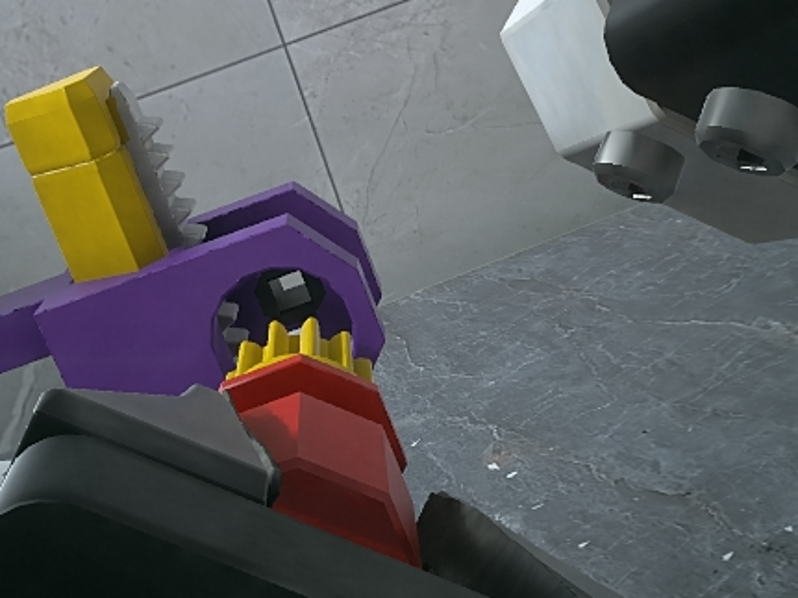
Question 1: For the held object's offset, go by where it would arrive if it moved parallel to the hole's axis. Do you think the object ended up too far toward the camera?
Yes

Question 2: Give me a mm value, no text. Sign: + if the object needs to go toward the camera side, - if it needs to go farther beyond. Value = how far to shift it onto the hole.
-2

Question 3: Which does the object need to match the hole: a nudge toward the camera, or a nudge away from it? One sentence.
It needs a nudge away from the camera.

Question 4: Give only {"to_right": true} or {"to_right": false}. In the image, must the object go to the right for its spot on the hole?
{"to_right": false}
